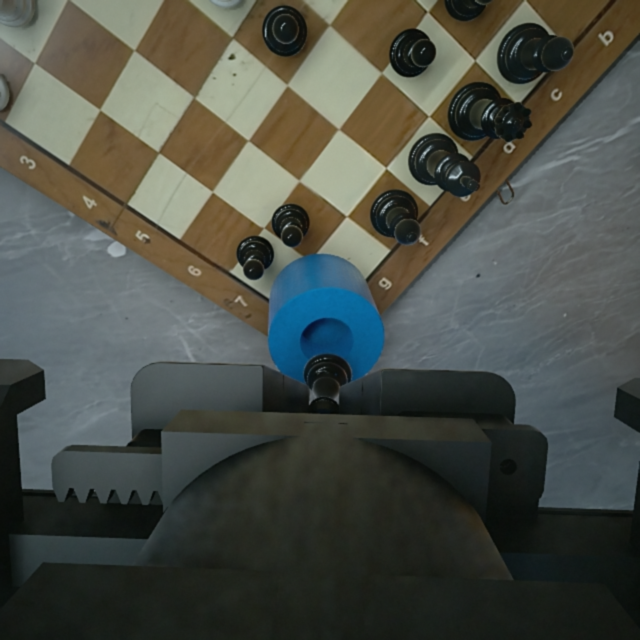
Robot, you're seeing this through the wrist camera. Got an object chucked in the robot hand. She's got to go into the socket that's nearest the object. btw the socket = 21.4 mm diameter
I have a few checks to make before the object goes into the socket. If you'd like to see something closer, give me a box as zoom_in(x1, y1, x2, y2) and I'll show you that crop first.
zoom_in(260, 280, 430, 450)
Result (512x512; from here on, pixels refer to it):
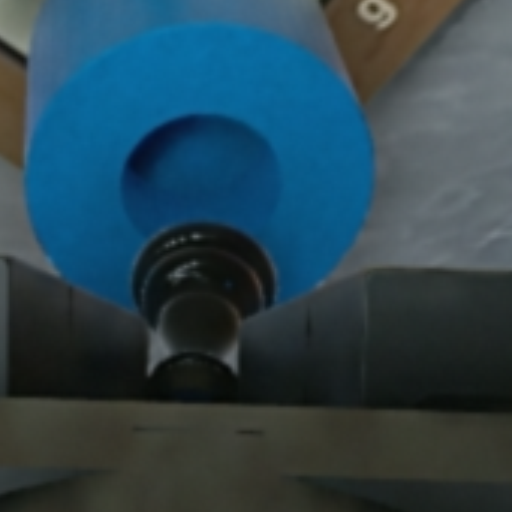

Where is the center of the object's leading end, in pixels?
(204, 277)

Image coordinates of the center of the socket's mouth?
(201, 186)

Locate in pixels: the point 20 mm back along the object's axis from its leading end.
(194, 377)

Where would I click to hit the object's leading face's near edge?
(193, 216)

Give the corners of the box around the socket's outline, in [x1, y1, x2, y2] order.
[120, 113, 281, 255]

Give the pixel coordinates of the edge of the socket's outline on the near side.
(189, 114)

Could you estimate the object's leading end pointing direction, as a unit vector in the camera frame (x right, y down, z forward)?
[0.07, -0.49, 0.87]

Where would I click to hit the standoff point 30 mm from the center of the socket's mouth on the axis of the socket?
(224, 314)

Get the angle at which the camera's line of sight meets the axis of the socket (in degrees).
29.9°

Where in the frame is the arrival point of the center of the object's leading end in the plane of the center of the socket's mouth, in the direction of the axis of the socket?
(196, 228)

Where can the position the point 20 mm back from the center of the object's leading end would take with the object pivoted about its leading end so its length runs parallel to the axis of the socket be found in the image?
(219, 372)

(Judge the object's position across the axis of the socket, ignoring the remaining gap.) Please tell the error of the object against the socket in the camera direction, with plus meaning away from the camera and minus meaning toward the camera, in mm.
+6.3 mm

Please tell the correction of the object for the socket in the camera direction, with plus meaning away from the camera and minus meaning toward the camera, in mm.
-6.3 mm

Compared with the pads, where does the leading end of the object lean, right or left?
Right

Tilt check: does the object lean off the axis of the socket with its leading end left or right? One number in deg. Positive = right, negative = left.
8.6

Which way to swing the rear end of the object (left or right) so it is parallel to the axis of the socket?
Right

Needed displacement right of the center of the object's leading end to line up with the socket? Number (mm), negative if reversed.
1.6

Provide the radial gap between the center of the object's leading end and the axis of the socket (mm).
6.5 mm
